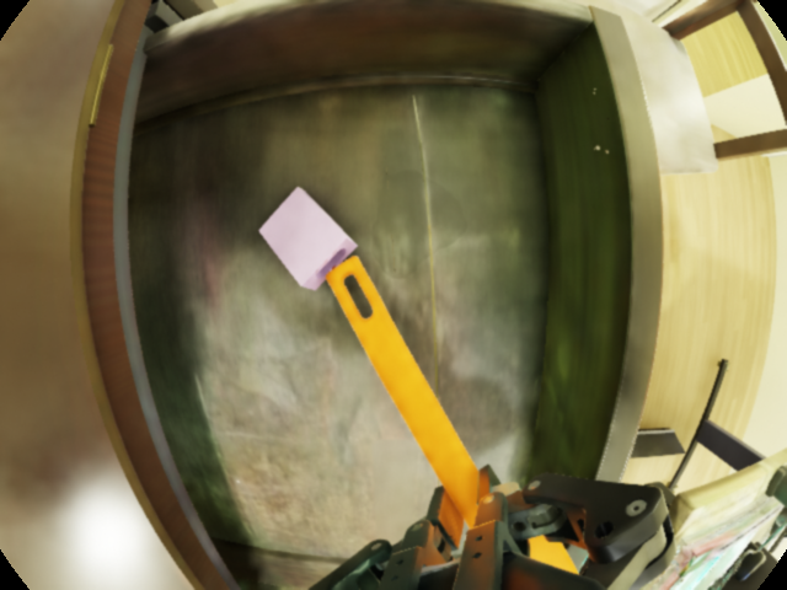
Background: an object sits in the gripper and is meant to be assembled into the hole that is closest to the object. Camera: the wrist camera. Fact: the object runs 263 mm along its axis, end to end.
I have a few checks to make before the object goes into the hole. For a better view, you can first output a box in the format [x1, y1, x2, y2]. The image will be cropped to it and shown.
[290, 220, 470, 400]
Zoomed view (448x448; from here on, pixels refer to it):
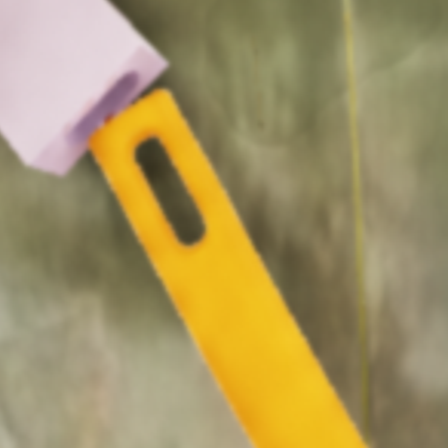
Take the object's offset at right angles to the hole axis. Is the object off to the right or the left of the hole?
It's off to the right.
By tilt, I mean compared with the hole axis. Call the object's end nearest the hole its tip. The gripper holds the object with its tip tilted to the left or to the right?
The tip is tilted to the right.
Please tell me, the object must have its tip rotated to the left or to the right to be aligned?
To the left.
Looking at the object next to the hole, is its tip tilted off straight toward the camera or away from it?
Its tip is tilted off toward the camera.
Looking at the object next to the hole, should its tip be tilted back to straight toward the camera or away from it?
Its tip should be tilted back away from the camera.
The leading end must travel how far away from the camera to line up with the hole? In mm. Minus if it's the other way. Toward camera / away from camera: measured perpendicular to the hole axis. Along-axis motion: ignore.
-2.8
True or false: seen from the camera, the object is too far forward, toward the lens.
False
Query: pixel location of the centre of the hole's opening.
(102, 109)
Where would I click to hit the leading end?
(124, 112)
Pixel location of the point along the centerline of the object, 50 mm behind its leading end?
(235, 315)
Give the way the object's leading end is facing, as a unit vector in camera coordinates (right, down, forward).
[-0.49, -0.84, 0.22]
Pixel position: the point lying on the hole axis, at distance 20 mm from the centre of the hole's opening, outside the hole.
(159, 172)
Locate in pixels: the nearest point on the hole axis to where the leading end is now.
(109, 117)
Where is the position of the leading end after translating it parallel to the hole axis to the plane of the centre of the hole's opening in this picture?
(117, 104)
